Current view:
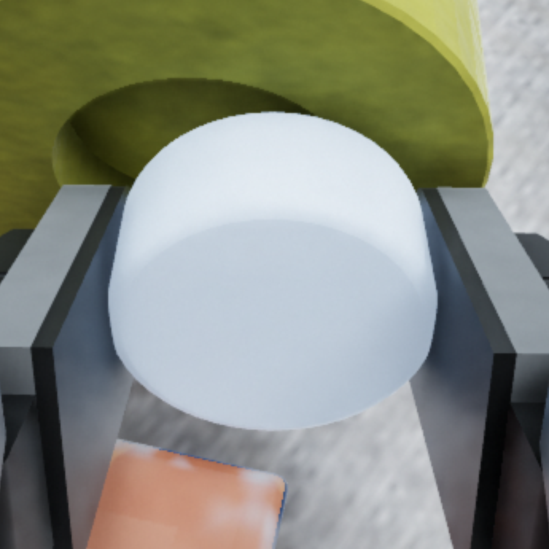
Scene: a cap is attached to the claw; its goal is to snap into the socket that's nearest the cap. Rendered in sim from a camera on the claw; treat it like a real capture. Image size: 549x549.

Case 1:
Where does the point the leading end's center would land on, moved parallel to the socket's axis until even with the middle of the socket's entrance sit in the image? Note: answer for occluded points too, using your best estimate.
[273, 182]
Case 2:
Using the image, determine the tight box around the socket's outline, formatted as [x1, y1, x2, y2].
[52, 77, 351, 254]
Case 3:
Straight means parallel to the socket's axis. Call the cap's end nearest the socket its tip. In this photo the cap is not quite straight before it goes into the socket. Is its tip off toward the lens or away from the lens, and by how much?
Away from the lens, 16.7°
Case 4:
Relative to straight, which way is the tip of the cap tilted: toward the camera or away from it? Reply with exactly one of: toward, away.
away
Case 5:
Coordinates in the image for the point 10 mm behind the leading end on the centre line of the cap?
[271, 297]
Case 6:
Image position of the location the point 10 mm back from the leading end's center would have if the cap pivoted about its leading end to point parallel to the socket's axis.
[268, 314]
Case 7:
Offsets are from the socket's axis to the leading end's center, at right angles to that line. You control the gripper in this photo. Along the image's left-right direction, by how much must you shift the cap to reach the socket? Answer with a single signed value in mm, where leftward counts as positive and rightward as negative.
+7.9 mm
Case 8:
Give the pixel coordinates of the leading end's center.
[271, 231]
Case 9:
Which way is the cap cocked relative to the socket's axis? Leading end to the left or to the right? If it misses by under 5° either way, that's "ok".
ok
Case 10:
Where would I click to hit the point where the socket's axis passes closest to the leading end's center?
[197, 227]
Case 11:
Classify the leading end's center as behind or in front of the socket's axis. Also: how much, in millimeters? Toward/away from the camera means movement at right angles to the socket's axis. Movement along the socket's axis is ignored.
0.0 mm
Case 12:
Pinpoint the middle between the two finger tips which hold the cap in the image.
[270, 294]
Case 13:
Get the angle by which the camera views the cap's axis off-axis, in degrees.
41.0°
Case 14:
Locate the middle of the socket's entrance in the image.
[201, 178]
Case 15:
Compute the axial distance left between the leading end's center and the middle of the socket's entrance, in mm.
6.4 mm
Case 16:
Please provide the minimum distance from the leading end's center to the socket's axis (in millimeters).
7.9 mm
